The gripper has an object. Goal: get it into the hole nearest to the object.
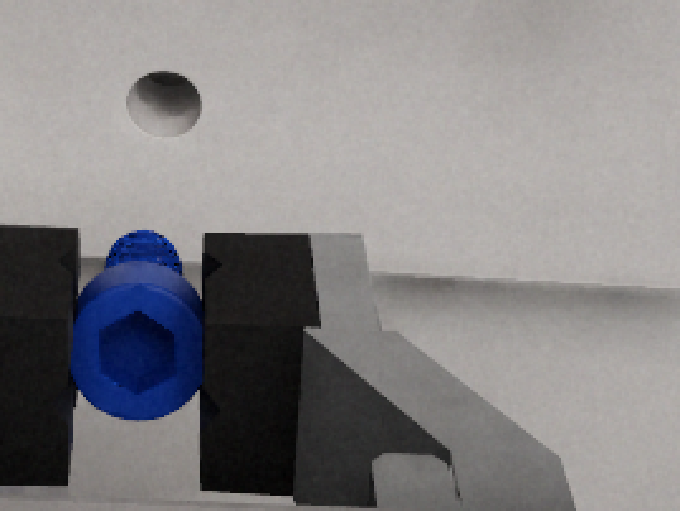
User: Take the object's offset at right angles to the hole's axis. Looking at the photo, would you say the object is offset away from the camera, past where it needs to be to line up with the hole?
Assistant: Yes
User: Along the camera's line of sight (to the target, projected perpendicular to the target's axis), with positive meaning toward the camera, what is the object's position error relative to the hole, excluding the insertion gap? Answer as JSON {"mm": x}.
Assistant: {"mm": -1.7}
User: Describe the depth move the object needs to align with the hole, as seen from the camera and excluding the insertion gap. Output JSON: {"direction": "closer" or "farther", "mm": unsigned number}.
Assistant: {"direction": "closer", "mm": 1.7}
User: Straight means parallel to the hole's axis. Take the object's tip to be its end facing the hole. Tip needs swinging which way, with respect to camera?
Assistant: Toward the camera.
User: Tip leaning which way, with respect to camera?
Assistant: Away from the camera.
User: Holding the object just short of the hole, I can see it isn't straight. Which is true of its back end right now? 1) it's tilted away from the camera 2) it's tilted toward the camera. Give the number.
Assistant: 2
